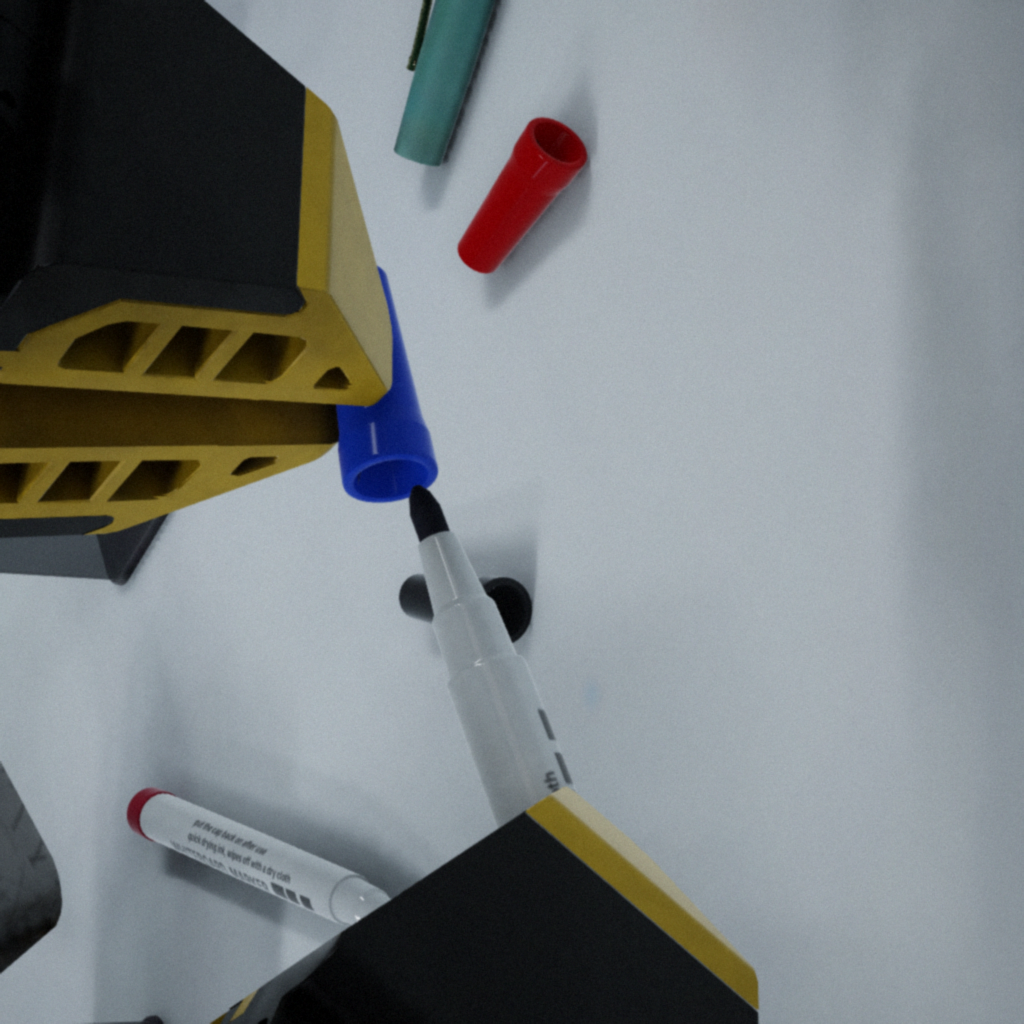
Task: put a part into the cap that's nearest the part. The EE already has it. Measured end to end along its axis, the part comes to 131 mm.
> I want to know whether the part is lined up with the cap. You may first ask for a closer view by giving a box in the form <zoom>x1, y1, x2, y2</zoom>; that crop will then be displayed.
<zoom>300, 370, 560, 630</zoom>
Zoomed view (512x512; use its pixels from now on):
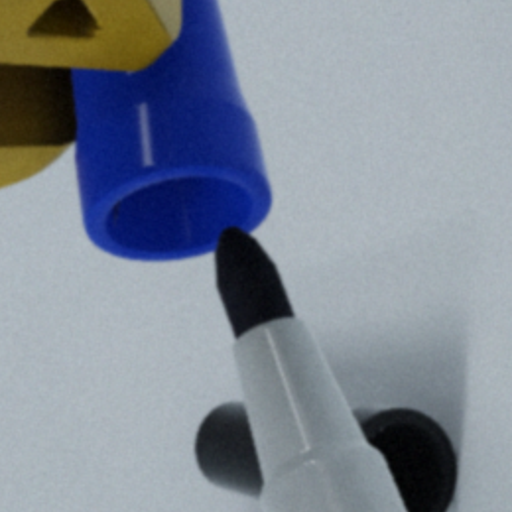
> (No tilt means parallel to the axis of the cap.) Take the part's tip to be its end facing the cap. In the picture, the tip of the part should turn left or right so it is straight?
right
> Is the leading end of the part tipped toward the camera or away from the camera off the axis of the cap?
Toward
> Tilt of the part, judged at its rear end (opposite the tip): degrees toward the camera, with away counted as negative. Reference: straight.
-7°
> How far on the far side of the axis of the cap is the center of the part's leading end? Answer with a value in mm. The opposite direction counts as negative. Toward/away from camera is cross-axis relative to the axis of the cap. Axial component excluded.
-1.8
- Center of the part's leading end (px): (228, 229)
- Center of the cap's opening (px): (179, 216)
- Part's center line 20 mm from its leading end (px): (321, 478)
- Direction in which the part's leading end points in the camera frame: [-0.34, -0.88, 0.34]
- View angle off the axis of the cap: 61°
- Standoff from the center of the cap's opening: 2.8 mm
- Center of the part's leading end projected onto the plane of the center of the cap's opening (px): (222, 195)
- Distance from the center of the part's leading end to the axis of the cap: 3.8 mm
